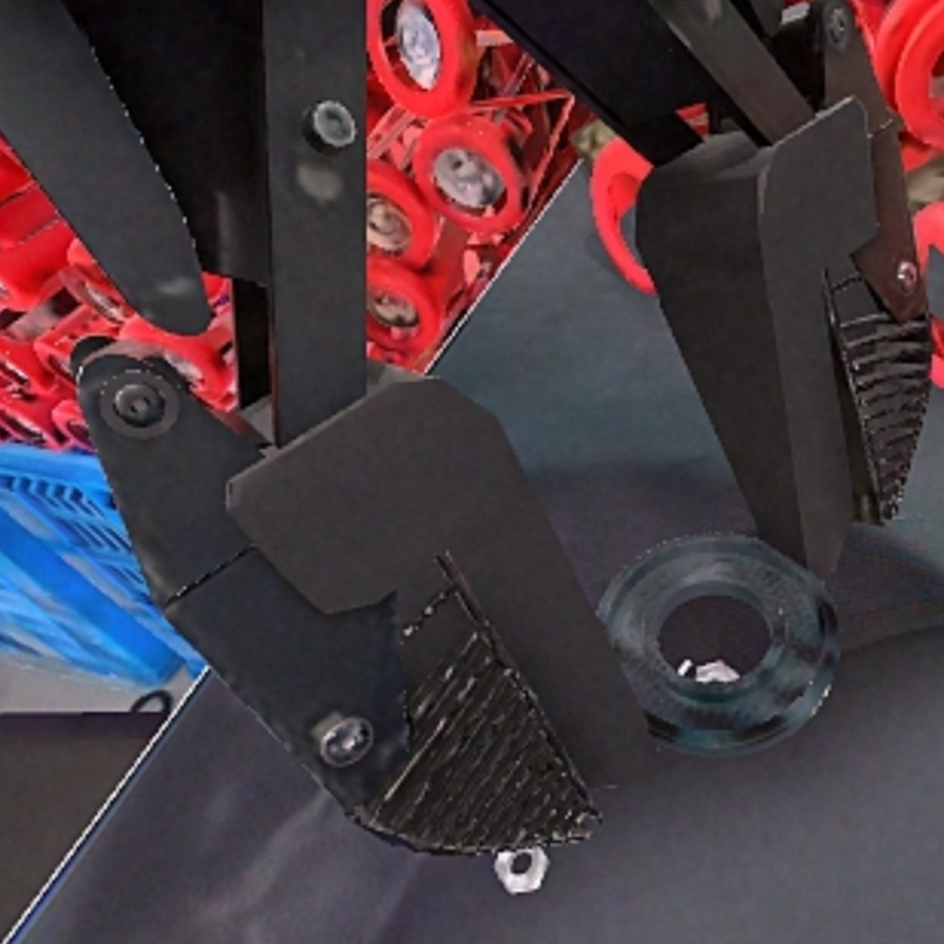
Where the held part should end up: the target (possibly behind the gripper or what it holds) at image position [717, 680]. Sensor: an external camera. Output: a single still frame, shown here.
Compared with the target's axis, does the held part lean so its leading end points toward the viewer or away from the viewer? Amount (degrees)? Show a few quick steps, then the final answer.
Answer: Leading end at (714, 641)
10 mm back along its center line: (711, 614)
If it were straight, that would be at (715, 615)
The difference has a component of 0.5 px away from the viewer
At about 4.54 px/mm, that's 0.5 / 4.54 = 0.1 mm
Its back end leans asin(0.1 / 10) = 1° that way, so its leading end points toward the viewer
=> 1 degree toward
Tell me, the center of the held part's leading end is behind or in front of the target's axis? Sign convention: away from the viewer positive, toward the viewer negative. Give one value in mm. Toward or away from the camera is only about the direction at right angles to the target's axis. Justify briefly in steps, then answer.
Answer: Leading end at (714, 641), target at (717, 680)
Gap along the axis ≈ 12.1 mm
Pushed straight on, it lands at (712, 669)
Its miss has a component of 10.5 px away from the viewer
Scale that way ≈ 4.29 px/mm
Offset = 10.5 / 4.29 = 2.4 mm
=> 2.4
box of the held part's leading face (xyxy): [599, 548, 836, 758]
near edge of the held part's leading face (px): (707, 758)
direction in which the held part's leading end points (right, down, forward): [0.14, 0.65, 0.75]
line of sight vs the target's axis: 26 degrees
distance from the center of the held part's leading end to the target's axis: 2.7 mm
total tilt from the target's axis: 4 degrees
